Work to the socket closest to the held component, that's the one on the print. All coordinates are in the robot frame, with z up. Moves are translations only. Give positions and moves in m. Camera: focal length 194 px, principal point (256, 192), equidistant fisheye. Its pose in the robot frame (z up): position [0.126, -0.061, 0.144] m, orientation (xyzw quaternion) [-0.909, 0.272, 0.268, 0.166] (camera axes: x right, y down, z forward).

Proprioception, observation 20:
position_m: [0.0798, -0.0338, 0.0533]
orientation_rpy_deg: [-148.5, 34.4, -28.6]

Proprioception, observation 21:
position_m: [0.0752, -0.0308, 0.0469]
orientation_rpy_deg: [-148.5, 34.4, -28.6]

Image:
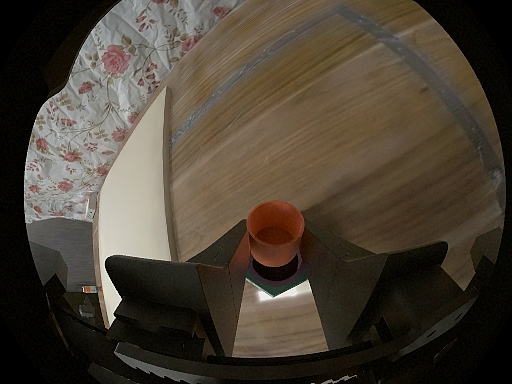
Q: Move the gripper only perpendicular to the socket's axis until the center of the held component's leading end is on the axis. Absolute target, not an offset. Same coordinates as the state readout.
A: [0.0752, -0.0355, 0.0475]
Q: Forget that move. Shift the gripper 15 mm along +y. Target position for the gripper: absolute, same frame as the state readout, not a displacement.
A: [0.0752, -0.0158, 0.0469]
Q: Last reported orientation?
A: [-148.5, 34.4, -28.6]
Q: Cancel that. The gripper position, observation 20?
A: [0.0798, -0.0338, 0.0533]
